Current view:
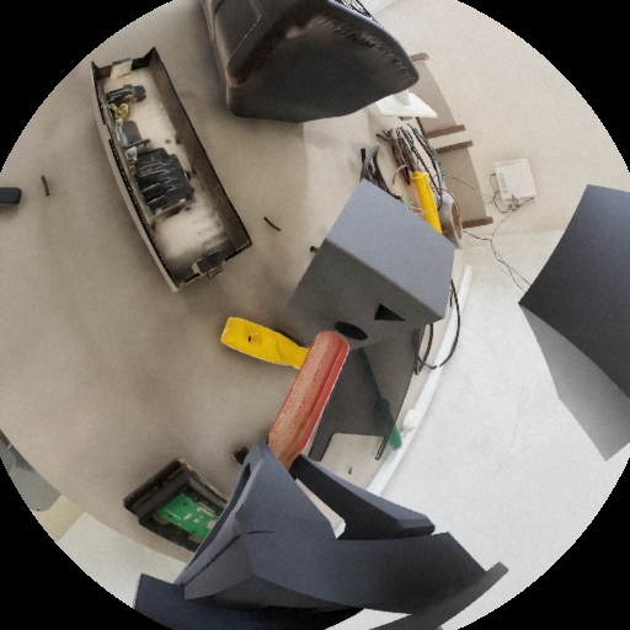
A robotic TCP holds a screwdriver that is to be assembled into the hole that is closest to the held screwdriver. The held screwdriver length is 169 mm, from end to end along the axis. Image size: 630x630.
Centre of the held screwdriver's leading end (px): (336,334)
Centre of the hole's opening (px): (350,331)
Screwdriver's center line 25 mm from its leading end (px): (316,378)
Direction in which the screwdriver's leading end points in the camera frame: [0.41, -0.83, 0.37]
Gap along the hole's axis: 6 mm
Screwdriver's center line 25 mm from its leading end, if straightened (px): (315,378)
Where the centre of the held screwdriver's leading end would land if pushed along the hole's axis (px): (340,325)
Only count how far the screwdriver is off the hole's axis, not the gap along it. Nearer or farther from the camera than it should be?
nearer
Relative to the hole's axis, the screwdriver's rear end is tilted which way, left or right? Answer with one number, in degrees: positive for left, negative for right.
-0.7
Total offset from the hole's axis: 7 mm
